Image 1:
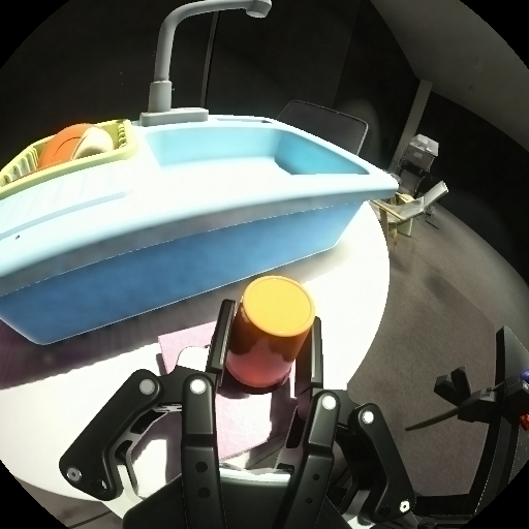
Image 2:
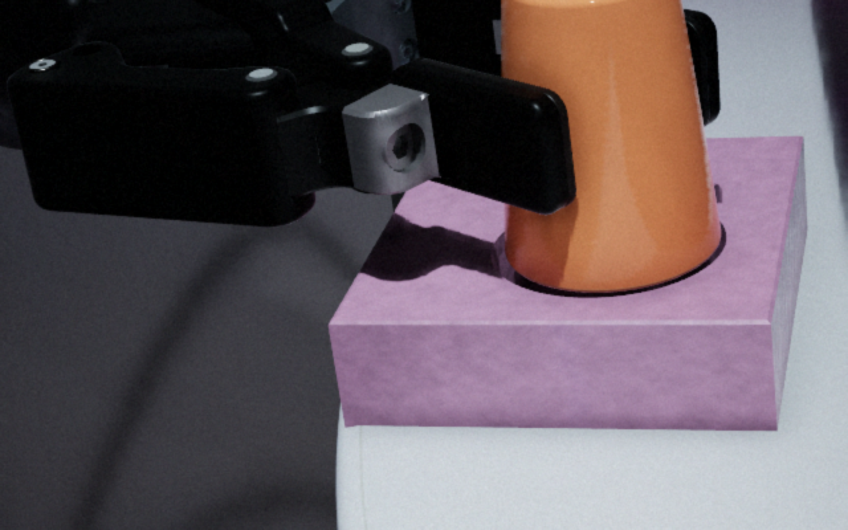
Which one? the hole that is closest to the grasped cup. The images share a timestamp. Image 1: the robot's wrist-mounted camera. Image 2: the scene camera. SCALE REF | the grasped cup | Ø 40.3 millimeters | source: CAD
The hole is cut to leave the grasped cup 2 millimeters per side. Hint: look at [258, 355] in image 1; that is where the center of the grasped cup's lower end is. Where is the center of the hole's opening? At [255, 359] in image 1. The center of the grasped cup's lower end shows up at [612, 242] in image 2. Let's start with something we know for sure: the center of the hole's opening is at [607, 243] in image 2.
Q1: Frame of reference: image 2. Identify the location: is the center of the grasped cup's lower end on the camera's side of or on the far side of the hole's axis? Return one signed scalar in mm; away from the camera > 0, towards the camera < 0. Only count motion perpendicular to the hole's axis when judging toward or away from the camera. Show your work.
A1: Image 2: bottom at [612, 242], hole at [607, 243]
Image 1: bottom at [258, 355], hole at [255, 359]
Let g be the gap along the axis, d the offset away from image 2's camera, and s the offset to the right in image 2
s ≈ 0.9 mm
In image 2 it looks 0.2 mm out along the axis: 0.9 g + 0.43 d = 0.2
In image 1 it looks 2.7 mm out along the axis: 0.39 g - 0.76 d + 0.52 s = 2.7
Solving: g = 1.3 mm, d = -2.3 mm
=> -2.3
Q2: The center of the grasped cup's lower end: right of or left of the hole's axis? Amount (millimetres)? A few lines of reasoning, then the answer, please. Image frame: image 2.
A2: Bottom at [612, 242], hole at [607, 243]
Gap along the axis ≈ 1.3 mm
Pushed straight in, it lands at [613, 248]
Its miss has a component of 4.9 px right
Scale that way ≈ 5.35 px/mm
Offset = 4.9 / 5.35 = 0.9 mm
=> right, 0.9 mm
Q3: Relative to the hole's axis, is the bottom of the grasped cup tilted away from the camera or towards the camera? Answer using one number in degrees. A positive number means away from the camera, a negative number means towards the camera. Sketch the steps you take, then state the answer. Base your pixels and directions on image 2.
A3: Bottom at [612, 242]
30 mm back along its center line: [598, 94]
If it were straight, that would be at [598, 92]
The difference has a component of 1.5 px towards the camera
At about 1.99 px/mm, that's 1.5 / 1.99 = 0.8 mm
Its top leans asin(0.8 / 30) = 2° that way, so its bottom points away from the camera
=> 2
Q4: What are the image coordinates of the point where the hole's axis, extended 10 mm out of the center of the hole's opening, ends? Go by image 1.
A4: [258, 352]
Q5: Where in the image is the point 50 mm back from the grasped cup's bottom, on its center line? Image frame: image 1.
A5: [278, 306]
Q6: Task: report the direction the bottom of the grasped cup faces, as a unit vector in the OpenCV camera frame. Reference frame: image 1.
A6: [-0.19, 0.72, 0.67]
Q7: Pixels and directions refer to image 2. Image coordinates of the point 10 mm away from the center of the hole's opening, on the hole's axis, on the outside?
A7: [603, 195]
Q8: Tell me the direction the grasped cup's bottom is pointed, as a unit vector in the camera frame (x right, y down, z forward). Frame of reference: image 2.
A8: [0.13, 0.88, 0.45]
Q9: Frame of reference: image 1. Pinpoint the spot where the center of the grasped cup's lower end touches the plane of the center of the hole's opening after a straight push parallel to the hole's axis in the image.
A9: [257, 356]
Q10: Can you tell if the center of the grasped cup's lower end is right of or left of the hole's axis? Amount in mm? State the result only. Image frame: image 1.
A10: right, 0.5 mm
